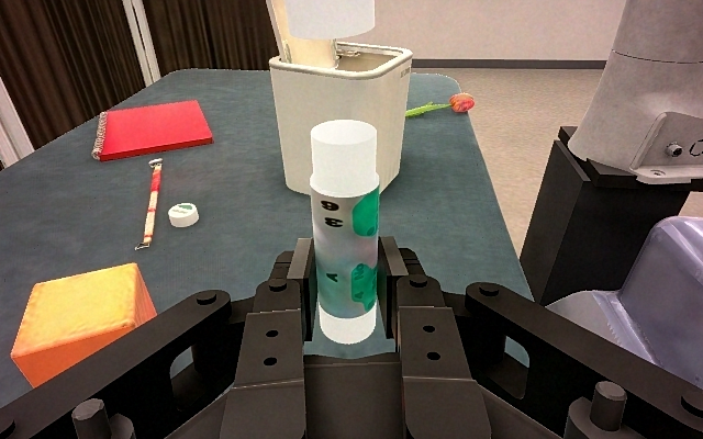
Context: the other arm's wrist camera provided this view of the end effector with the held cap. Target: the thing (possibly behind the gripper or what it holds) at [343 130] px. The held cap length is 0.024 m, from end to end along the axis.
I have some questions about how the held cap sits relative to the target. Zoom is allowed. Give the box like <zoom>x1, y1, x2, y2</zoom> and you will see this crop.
<zoom>220, 0, 440, 220</zoom>
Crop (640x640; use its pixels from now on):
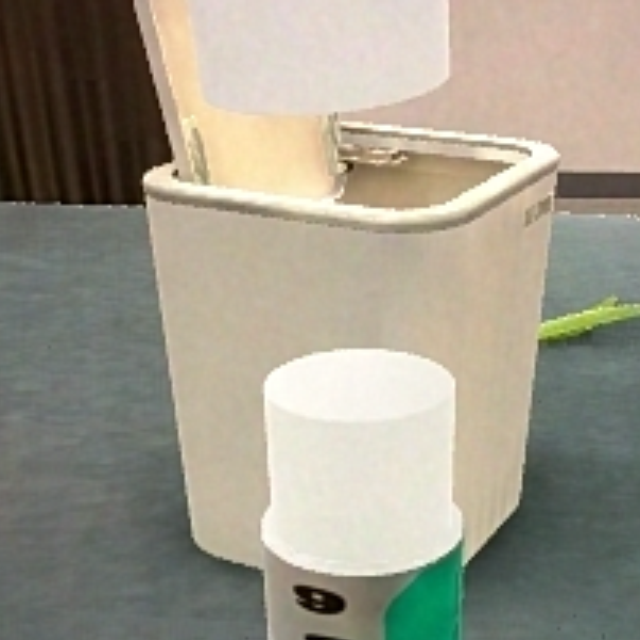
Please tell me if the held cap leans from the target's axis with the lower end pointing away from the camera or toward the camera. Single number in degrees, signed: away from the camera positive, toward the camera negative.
3
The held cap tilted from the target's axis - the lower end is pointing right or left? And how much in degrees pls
4° right
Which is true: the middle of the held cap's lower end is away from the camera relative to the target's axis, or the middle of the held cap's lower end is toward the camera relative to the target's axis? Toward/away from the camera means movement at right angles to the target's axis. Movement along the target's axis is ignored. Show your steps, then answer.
Lower end at (325, 82), target at (359, 381)
Gap along the axis ≈ 28.3 mm
Pushed straight on, it lands at (333, 370)
Its miss has a component of 11.3 px away from the camera
Scale that way ≈ 3.59 px/mm
Offset = 11.3 / 3.59 = 3.1 mm
Final answer: away
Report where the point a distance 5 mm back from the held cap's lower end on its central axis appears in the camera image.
(319, 23)
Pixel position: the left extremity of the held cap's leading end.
(201, 93)
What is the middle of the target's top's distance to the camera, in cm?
12.8 cm
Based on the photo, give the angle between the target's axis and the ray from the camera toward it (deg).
68
